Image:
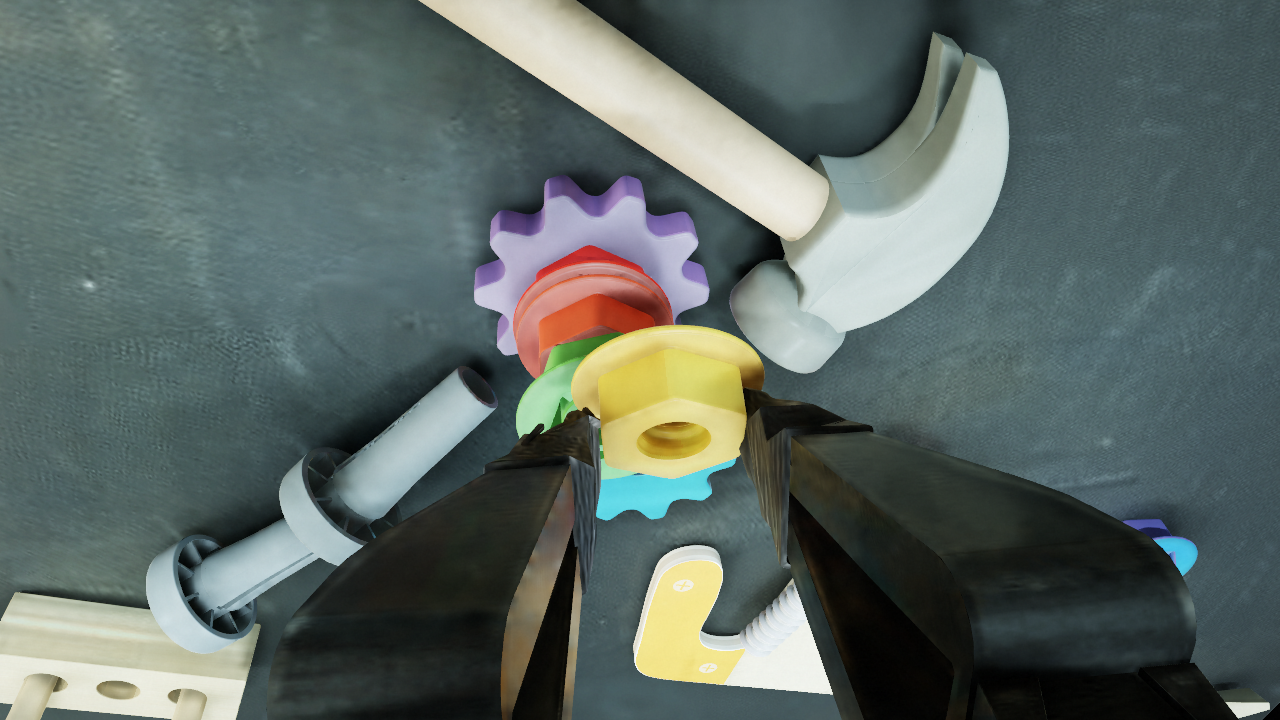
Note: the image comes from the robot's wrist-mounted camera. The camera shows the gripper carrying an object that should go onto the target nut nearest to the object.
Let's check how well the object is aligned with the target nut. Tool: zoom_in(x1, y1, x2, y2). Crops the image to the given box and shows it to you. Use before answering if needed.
zoom_in(310, 50, 900, 640)
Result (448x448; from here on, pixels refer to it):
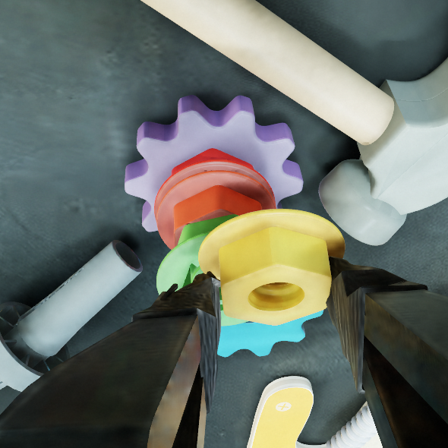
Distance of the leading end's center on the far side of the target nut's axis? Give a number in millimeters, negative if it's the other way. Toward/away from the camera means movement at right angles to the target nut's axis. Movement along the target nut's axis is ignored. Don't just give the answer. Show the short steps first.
Leading end at (271, 251), target nut at (223, 283)
Gap along the axis ≈ 6.6 mm
Pushed straight on, it lands at (268, 233)
Its miss has a component of 44.1 px nearer to the camera
Scale that way ≈ 2.87 px/mm
Offset = 44.1 / 2.87 = 15.4 mm
Final answer: -15.4
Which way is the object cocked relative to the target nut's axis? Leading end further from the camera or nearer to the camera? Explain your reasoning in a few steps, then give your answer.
Leading end at (271, 251)
10 mm back along its center line: (275, 288)
If it were straight, that would be at (276, 282)
The difference has a component of 6.7 px further from the camera
At about 3.06 px/mm, that's 6.7 / 3.06 = 2.2 mm
Its back end leans asin(2.2 / 10) = 13° that way, so its leading end points nearer to the camera
Final answer: nearer
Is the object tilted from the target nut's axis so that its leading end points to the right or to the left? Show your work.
Leading end at (271, 251)
10 mm back along its center line: (275, 288)
If it were straight, that would be at (276, 282)
The difference has a component of 2.0 px to the left
At about 4.44 px/mm, that's 2.0 / 4.44 = 0.5 mm
Its back end leans asin(0.5 / 10) = 3° that way, so its leading end points to the right
Final answer: right
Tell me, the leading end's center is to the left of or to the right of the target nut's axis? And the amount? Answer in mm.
right, 12.6 mm
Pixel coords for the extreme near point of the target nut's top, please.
(215, 234)
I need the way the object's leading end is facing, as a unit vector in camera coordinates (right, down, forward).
[-0.07, -0.81, 0.58]
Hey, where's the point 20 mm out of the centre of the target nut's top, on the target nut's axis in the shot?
(229, 344)
